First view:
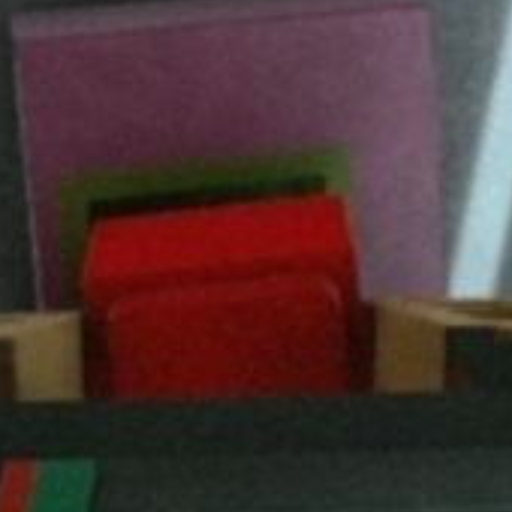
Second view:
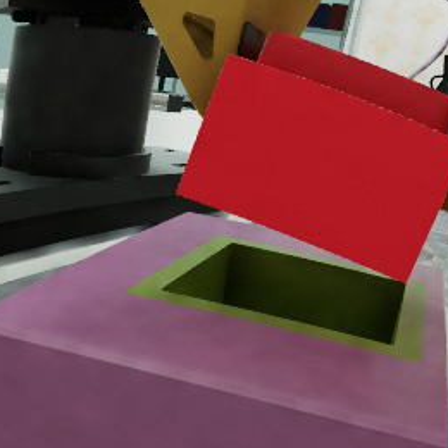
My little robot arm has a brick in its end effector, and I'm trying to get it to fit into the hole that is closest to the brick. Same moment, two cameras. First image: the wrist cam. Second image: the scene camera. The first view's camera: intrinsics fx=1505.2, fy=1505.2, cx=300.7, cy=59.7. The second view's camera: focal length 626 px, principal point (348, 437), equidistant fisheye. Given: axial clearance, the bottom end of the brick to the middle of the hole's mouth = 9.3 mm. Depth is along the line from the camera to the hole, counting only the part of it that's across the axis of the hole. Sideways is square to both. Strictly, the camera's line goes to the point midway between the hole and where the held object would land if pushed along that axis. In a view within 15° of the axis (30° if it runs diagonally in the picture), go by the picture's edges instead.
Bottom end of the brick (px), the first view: (233, 321)
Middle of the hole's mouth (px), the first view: (217, 303)
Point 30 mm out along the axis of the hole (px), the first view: (256, 378)
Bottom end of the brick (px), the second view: (305, 225)
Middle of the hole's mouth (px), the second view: (298, 284)
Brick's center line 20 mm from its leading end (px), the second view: (357, 101)
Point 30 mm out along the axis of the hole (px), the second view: (339, 90)
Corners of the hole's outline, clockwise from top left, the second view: (159, 290), (231, 242), (406, 283), (394, 345)
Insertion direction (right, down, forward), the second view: [-0.21, 0.84, 0.50]
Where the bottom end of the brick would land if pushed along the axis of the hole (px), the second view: (294, 283)
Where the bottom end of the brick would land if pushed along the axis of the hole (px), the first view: (222, 301)

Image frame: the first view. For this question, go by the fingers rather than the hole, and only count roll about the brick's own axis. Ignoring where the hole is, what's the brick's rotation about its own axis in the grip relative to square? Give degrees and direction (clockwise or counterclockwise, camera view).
6° counterclockwise

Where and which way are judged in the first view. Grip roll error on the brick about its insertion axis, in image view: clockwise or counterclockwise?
counterclockwise

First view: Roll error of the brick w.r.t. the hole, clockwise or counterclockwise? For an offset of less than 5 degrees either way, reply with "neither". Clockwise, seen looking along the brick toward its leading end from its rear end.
neither

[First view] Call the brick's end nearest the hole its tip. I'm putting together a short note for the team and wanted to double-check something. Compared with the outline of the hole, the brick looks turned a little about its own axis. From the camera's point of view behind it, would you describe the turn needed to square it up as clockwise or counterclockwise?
Clockwise

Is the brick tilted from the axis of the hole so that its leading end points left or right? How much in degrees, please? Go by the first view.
Right, 11 degrees

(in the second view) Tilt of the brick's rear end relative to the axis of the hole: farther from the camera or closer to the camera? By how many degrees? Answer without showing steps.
Farther, 4 degrees

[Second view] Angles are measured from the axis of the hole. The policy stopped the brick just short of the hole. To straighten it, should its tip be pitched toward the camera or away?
Its tip should be pitched away from the camera.
